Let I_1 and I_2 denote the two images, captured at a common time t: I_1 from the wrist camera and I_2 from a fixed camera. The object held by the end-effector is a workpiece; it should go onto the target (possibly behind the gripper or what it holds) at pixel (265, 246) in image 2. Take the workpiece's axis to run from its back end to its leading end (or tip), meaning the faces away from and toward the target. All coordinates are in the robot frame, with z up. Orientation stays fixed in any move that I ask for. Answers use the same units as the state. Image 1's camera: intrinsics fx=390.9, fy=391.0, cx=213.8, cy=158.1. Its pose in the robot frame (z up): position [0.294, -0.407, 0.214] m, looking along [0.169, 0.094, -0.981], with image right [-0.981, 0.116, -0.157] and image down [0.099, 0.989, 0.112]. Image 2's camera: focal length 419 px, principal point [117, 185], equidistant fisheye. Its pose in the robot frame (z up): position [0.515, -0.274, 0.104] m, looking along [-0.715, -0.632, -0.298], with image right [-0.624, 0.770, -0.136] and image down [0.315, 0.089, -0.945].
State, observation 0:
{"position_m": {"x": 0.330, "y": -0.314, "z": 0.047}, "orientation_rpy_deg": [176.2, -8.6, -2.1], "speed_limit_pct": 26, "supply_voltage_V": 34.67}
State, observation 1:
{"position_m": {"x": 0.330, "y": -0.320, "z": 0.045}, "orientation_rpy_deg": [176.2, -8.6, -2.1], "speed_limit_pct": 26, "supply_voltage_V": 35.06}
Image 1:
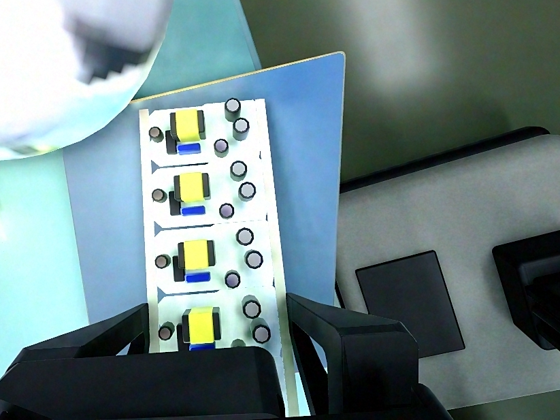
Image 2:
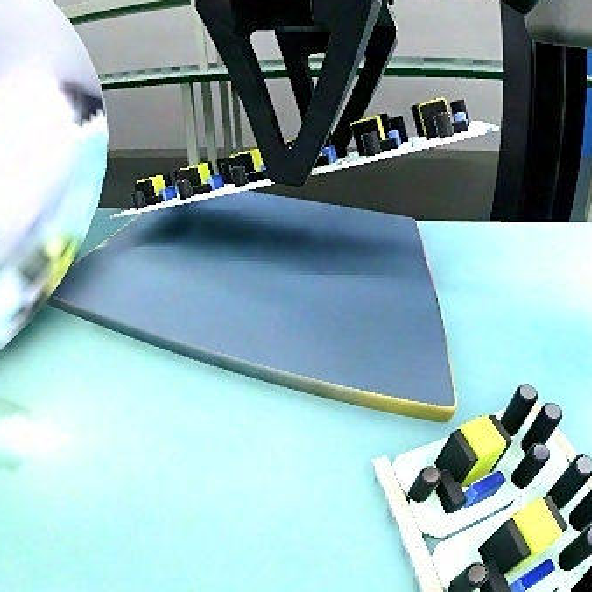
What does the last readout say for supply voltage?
35.06 V

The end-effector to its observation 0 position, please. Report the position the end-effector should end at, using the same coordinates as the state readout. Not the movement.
{"x": 0.330, "y": -0.314, "z": 0.047}
